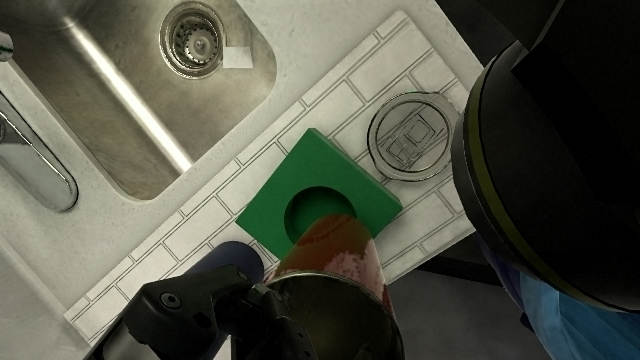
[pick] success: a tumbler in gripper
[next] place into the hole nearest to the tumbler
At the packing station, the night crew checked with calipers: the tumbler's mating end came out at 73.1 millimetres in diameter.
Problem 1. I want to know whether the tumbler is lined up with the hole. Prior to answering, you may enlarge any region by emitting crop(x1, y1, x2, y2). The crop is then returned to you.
crop(160, 60, 460, 360)
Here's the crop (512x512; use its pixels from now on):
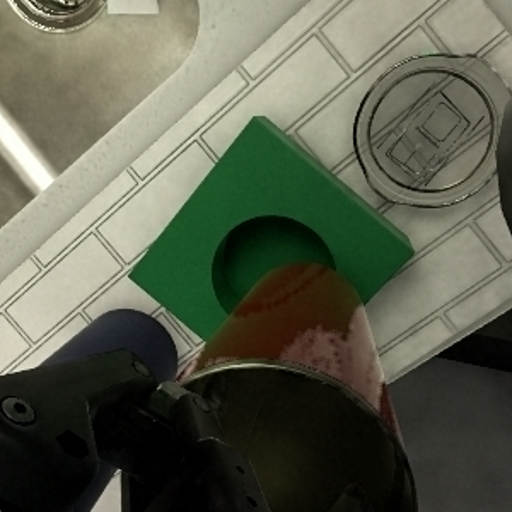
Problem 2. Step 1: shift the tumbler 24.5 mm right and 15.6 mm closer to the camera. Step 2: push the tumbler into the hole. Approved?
Not yet. That move goes the wrong way. Move the tumbler 24.5 mm left and 15.6 mm closer to the camera. Then slide it straight in.
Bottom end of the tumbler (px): (304, 320)
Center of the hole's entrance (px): (273, 277)
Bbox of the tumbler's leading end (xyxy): [245, 261, 365, 376]
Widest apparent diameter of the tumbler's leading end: 122 px
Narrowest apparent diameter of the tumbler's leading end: 113 px
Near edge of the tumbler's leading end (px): (322, 264)
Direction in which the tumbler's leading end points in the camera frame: [0.14, -0.15, 0.98]
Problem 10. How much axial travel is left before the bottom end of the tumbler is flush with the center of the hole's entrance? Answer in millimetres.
Unclear from this far: about 0 to 23 mm. A closer look would help.
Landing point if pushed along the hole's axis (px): (305, 314)
